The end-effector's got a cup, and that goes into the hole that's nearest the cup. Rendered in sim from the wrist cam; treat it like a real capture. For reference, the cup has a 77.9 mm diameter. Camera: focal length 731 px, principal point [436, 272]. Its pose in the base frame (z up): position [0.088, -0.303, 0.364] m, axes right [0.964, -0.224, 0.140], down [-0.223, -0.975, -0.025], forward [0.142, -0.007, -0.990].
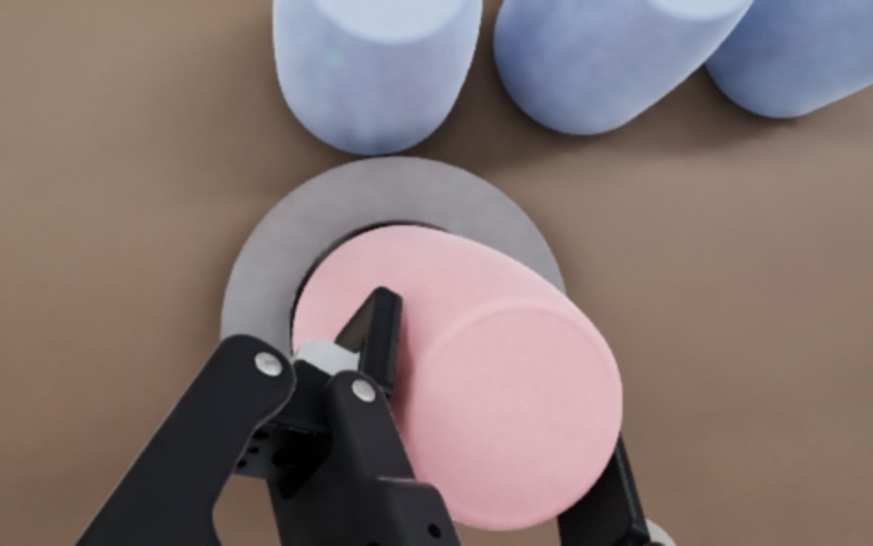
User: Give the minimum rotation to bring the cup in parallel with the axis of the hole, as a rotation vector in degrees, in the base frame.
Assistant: [-8, -7, 0]

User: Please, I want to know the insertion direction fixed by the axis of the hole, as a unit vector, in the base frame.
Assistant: [0.00, 0.00, -1.00]

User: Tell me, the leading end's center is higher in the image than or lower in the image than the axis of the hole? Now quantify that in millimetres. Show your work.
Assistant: Leading end at [403, 334], hole at [401, 331]
Gap along the axis ≈ 14.0 mm
Pushed straight in, it lands at [399, 332]
Its miss has a component of 1.6 px toward the bottom of the picture
Scale that way ≈ 2.67 px/mm
Offset = 1.6 / 2.67 = 0.6 mm
Answer: 0.6 mm lower

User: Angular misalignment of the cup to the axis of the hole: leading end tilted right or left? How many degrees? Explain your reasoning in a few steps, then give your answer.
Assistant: Leading end at [403, 334]
50 mm back along its center line: [445, 364]
If it were straight, that would be at [419, 345]
The difference has a component of 26.0 px right
At about 3.42 px/mm, that's 26.0 / 3.42 = 7.6 mm
Its rear end leans asin(7.6 / 50) = 9° that way, so its leading end points left
Answer: 9 deg left

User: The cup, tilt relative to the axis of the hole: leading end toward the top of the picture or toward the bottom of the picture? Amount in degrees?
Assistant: 7 deg up

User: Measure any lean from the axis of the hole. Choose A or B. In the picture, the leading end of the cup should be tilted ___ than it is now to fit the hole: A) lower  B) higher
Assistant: A
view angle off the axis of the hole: 6 deg
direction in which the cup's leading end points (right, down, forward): [-0.29, -0.09, 0.95]
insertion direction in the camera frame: [-0.14, 0.02, 0.99]
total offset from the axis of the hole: 0.9 mm
